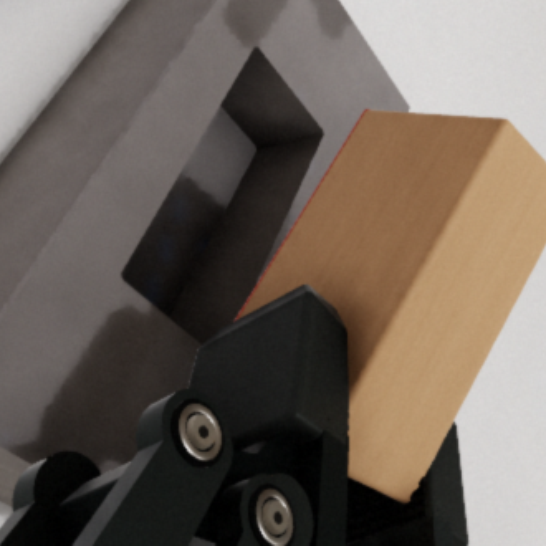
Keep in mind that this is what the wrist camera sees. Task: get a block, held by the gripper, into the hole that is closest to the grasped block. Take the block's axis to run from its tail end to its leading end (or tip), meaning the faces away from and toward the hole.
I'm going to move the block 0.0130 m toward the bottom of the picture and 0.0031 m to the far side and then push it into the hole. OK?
Not yet. That move goes the wrong way. Tilt the block's tail end 13° toward the top of the picture and 21° to the far side, pivoting on its leading end. Turn it 8° clockwise, as seen from its tail end. Shift the block 0.0130 m toward the top of the picture and 0.0031 m to the far side. Then push it straight in.

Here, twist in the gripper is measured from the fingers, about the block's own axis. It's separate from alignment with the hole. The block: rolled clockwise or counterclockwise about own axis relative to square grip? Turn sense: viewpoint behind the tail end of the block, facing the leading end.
Counterclockwise

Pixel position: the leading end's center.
[325, 262]

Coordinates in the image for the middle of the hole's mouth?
[239, 192]

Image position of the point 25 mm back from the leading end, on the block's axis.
[434, 302]

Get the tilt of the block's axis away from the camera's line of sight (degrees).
35°

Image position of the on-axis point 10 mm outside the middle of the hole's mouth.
[284, 183]

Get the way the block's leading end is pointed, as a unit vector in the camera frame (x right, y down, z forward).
[-0.60, -0.15, 0.79]

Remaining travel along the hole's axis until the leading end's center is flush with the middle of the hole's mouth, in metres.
0.0180 m

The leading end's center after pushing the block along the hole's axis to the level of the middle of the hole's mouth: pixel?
[238, 272]

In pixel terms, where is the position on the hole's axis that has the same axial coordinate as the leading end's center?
[324, 175]

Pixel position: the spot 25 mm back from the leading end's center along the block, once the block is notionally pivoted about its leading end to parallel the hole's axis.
[475, 245]
